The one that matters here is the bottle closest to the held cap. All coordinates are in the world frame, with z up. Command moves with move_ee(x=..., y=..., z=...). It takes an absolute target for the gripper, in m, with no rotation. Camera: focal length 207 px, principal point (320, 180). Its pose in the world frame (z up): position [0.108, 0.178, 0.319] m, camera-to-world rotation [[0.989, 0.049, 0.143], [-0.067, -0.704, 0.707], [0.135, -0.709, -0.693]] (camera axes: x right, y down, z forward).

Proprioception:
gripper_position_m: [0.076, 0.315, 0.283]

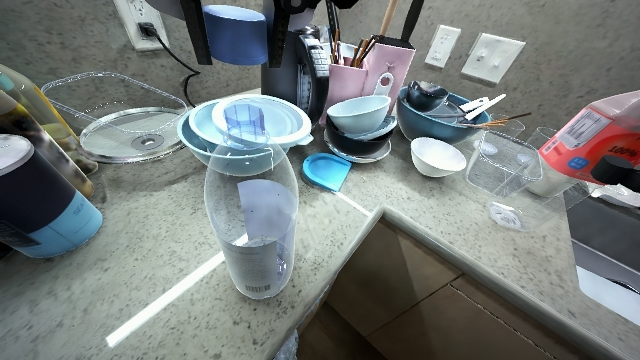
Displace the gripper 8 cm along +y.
move_ee(x=0.076, y=0.395, z=0.283)
